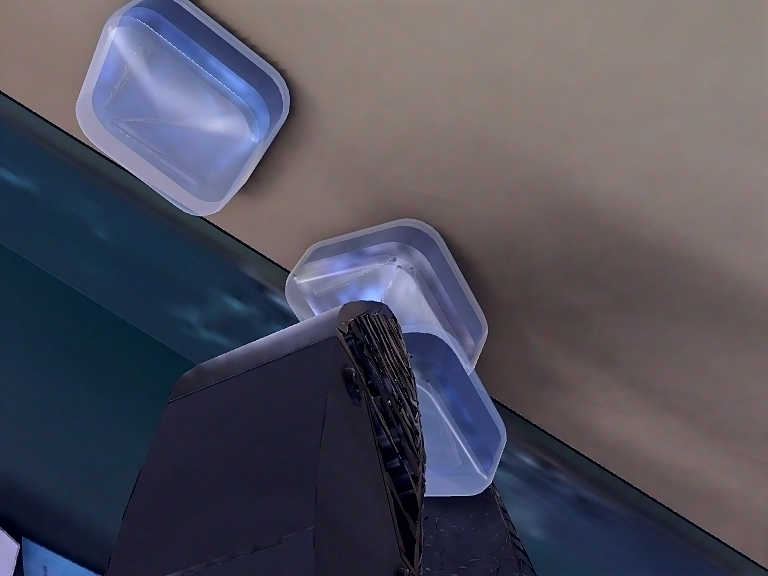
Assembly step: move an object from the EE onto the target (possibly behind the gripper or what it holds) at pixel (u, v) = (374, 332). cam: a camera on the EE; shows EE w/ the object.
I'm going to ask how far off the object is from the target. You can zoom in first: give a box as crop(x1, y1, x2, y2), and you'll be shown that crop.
crop(220, 116, 680, 576)
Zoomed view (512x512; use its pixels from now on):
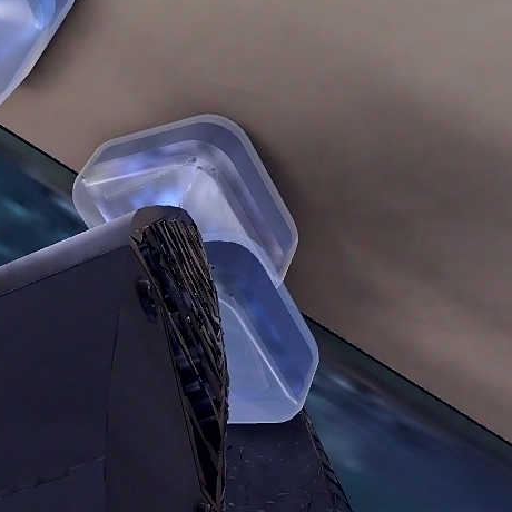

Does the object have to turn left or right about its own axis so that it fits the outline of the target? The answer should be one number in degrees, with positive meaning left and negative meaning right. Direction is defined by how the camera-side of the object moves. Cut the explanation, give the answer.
1

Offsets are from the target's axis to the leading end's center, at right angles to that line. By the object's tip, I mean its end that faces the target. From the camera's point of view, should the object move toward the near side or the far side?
Toward the near side.

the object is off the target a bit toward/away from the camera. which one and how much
away, 3.7 mm

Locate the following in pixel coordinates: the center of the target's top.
[171, 241]

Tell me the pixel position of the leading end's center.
[212, 304]

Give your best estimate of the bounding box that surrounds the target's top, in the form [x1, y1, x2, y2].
[55, 150, 290, 315]

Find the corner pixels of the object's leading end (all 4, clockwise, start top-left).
[94, 245], [253, 220], [333, 364], [179, 372]

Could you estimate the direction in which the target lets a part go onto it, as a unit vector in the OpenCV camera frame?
[0.36, -0.62, 0.70]

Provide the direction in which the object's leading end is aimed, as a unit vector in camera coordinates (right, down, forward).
[0.37, -0.62, 0.69]

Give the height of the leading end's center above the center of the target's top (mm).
5.9 mm

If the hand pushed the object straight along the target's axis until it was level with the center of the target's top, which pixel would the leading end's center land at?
[222, 282]
